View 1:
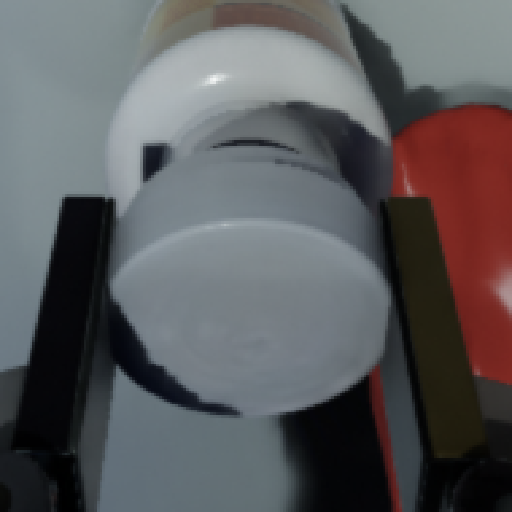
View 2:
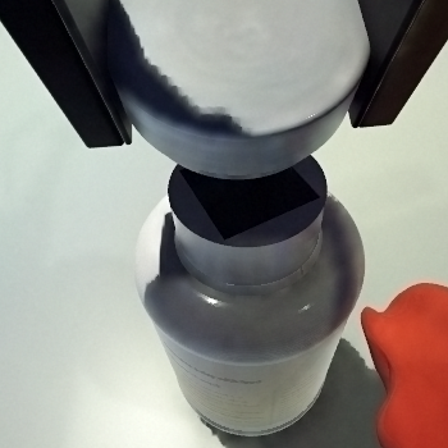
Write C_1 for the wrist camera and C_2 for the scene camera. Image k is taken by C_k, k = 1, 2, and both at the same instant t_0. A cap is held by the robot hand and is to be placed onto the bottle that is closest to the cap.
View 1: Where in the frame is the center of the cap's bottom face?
(245, 236)
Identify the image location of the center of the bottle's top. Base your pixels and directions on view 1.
(250, 228)
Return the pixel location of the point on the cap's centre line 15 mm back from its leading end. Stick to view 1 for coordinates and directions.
(248, 324)
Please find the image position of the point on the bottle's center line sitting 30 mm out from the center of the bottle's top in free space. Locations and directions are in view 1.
(253, 341)
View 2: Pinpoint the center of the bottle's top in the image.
(247, 182)
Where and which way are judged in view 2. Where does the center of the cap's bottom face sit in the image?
(236, 90)
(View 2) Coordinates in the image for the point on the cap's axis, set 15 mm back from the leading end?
(237, 22)
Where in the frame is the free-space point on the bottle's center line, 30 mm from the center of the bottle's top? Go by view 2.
(244, 35)
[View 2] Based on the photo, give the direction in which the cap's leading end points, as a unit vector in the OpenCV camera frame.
[-0.03, 0.36, 0.93]
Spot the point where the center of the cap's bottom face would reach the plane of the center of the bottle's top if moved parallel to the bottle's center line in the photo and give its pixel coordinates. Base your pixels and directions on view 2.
(239, 157)
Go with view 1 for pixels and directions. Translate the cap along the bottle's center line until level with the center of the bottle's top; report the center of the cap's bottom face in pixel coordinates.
(244, 186)
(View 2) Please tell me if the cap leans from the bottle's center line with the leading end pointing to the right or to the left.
Left
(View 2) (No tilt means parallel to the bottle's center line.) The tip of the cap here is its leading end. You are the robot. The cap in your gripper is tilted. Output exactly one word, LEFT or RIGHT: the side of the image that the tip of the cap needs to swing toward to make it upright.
RIGHT
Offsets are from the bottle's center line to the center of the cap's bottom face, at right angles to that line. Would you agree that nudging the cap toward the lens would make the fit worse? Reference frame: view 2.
No
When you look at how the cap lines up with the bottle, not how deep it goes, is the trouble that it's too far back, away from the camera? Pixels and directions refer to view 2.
Yes
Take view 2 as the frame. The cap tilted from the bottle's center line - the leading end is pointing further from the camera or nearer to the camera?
Further
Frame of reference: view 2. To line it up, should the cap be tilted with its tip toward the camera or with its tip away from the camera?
Tilt it 19° with its tip toward the camera.
